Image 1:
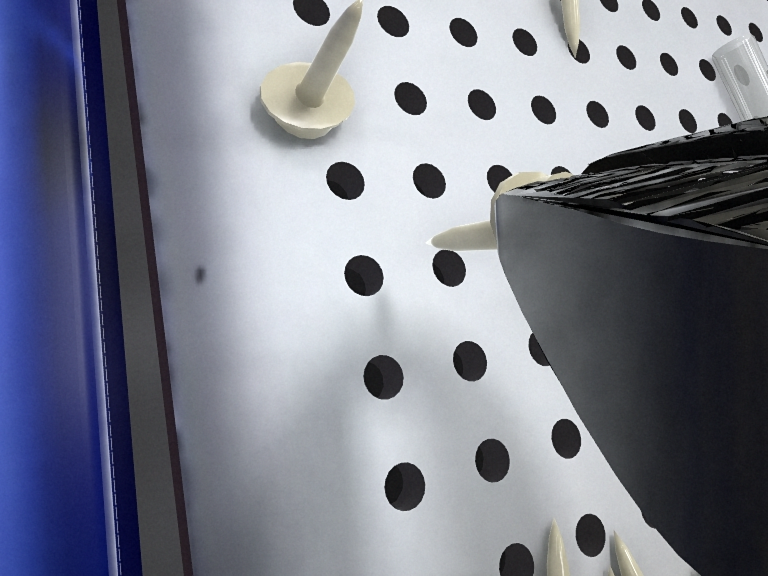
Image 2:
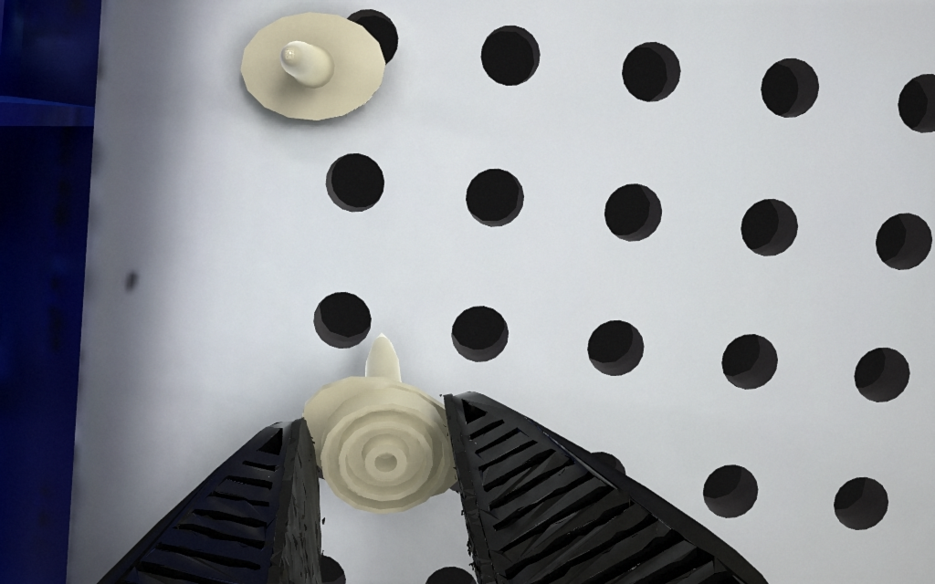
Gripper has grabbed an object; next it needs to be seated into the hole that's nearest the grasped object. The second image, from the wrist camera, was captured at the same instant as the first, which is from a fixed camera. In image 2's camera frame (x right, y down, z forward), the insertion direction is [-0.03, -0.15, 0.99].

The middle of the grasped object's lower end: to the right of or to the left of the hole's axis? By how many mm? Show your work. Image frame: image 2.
Leading end at (381, 332), hole at (342, 320)
Gap along the axis ≈ 17.3 mm
Pushed straight in, it lands at (385, 314)
Its miss has a component of 43.4 px to the right
Scale that way ≈ 5.66 px/mm
Offset = 43.4 / 5.66 = 7.7 mm
Answer: right, 7.7 mm
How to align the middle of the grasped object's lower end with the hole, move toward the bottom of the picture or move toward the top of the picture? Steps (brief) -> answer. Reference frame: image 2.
Leading end at (381, 332), hole at (342, 320)
Gap along the axis ≈ 17.3 mm
Pushed straight in, it lands at (385, 314)
Its miss has a component of 5.7 px toward the top of the picture
Scale that way ≈ 5.56 px/mm
Offset = 5.7 / 5.56 = 1.0 mm
Answer: down
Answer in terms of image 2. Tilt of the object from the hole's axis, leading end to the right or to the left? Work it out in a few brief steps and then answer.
Leading end at (381, 332)
30 mm back along its center line: (384, 428)
If it were straight, that would be at (371, 373)
The difference has a component of 12.1 px to the right
At about 7.38 px/mm, that's 12.1 / 7.38 = 1.6 mm
Its back end leans asin(1.6 / 30) = 3° that way, so its leading end points to the left
Answer: left
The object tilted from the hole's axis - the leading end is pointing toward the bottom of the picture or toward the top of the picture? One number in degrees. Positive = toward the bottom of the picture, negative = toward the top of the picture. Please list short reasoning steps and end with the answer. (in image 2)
Leading end at (381, 332)
30 mm back along its center line: (384, 428)
If it were straight, that would be at (371, 373)
The difference has a component of 57.0 px toward the bottom of the picture
At about 7.17 px/mm, that's 57.0 / 7.17 = 7.9 mm
Its back end leans asin(7.9 / 30) = 15° that way, so its leading end points toward the top of the picture
Answer: -15
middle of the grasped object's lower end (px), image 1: (424, 243)
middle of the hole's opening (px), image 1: (364, 275)
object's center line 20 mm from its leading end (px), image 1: (488, 235)
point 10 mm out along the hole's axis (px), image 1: (381, 263)
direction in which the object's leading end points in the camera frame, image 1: [-0.53, 0.00, 0.85]
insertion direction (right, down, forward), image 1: [-0.42, 0.25, 0.87]
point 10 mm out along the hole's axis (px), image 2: (337, 330)
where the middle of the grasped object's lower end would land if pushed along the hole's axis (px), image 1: (390, 265)
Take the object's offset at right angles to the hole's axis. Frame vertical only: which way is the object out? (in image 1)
Toward the top
